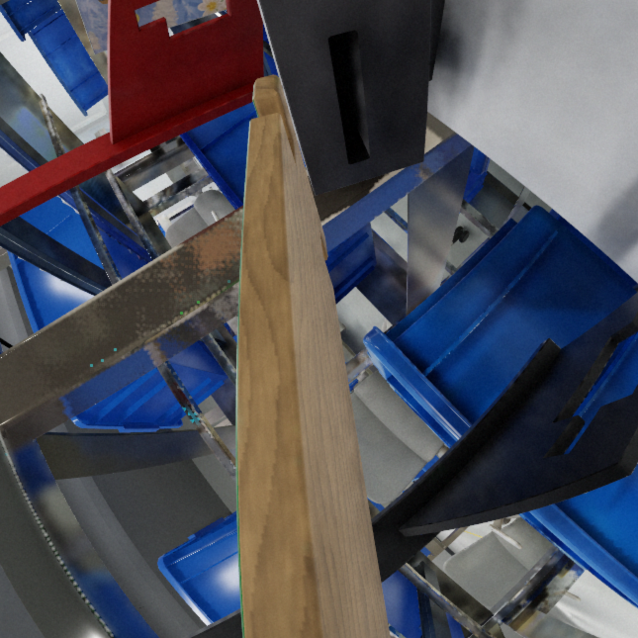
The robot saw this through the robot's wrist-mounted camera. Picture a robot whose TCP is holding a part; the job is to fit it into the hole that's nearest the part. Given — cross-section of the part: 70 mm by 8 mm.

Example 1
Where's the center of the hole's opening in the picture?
(352, 107)
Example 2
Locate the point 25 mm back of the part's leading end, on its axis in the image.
(297, 215)
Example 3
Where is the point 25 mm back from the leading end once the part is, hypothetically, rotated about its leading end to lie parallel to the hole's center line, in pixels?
(311, 228)
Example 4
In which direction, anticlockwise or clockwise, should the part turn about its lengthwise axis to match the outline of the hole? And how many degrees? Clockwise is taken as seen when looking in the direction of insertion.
0°
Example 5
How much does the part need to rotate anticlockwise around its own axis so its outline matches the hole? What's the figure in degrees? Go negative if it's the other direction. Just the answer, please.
0
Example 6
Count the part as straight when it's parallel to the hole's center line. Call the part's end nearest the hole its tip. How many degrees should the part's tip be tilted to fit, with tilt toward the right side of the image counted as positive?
-4°
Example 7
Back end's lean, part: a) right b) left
b
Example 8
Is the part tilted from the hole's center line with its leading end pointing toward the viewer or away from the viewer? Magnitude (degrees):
18° away
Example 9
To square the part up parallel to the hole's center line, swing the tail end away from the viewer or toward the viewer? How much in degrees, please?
18° away
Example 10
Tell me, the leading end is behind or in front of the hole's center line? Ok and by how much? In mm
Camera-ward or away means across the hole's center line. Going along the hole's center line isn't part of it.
10.0 mm in front
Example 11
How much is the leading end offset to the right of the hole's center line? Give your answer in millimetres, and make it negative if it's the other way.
-28.1
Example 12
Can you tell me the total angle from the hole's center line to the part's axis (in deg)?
19
